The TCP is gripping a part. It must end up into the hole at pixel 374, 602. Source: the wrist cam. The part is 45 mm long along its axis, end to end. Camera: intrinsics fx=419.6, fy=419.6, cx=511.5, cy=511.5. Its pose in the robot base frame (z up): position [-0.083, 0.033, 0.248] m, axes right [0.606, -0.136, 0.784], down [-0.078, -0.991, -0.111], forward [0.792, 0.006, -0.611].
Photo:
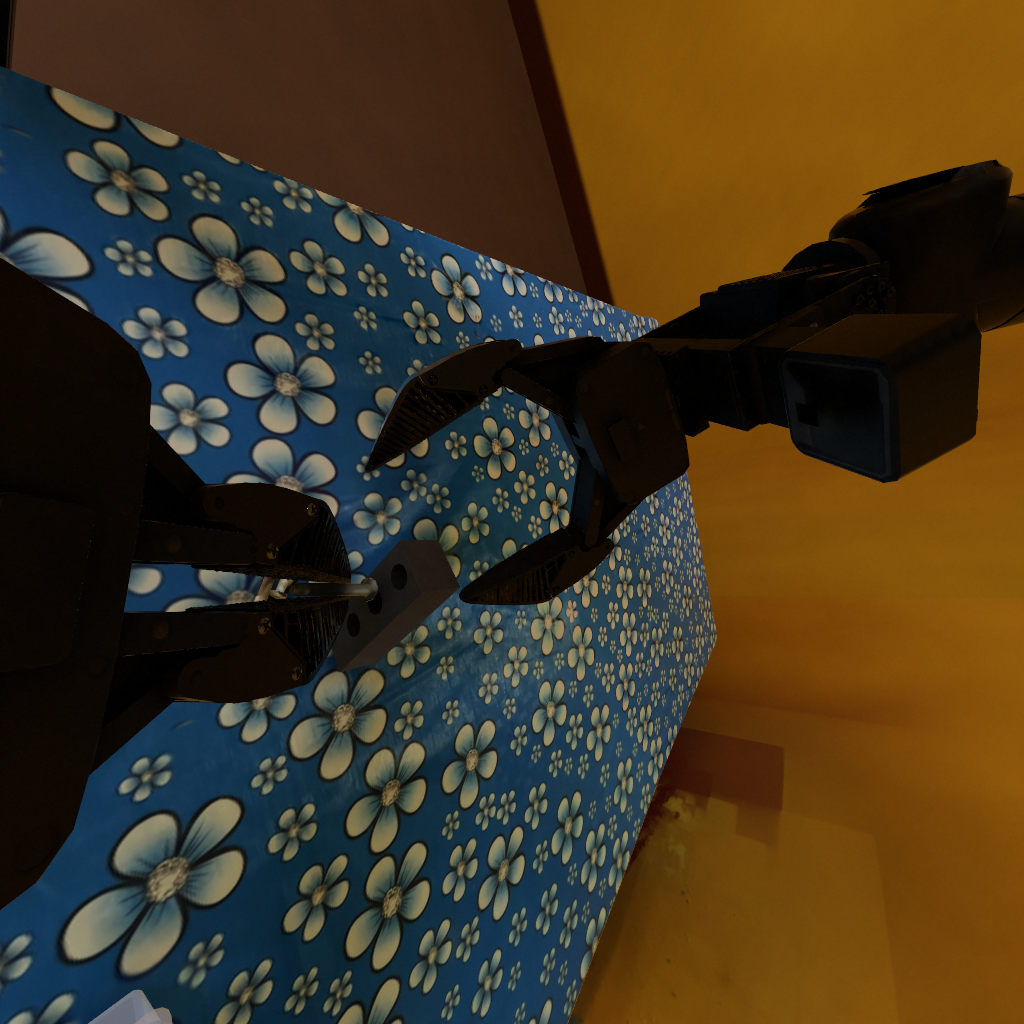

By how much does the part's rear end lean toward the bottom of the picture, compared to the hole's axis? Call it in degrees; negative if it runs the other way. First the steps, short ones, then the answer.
Leading end at (371, 589)
30 mm back along its center line: (322, 589)
If it were straight, that would be at (312, 596)
The difference has a component of 5.2 px toward the top of the picture
At about 2.29 px/mm, that's 5.2 / 2.29 = 2.3 mm
Its rear end leans asin(2.3 / 30) = 4° that way, so its leading end points toward the bottom of the picture
=> -4

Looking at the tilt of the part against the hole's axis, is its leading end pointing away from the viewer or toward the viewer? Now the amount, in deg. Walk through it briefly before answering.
If it were straight, the part would be seen about 57° from end-on
It's seen about 43° from end-on
Its rear end leans 57 - 43 = 14° toward the viewer, so its leading end points away from the viewer
=> Away, 14 deg

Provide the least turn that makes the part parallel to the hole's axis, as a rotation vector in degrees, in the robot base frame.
[-2, -13, 6]

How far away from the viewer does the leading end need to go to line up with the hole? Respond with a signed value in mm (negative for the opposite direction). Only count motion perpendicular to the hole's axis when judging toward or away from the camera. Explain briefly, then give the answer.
Leading end at (371, 589), hole at (374, 602)
Gap along the axis ≈ 6.6 mm
Pushed straight in, it lands at (383, 588)
Its miss has a component of 9.4 px toward the viewer
Scale that way ≈ 1.14 px/mm
Offset = 9.4 / 1.14 = 8.2 mm
=> 8.2

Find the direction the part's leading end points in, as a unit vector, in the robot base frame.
[0.95, -0.21, -0.23]

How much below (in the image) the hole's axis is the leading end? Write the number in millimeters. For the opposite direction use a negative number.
-6.6

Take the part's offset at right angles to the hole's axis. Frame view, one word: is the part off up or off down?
up
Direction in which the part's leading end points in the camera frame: [0.42, 0.16, 0.89]
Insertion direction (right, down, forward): [0.62, 0.05, 0.78]
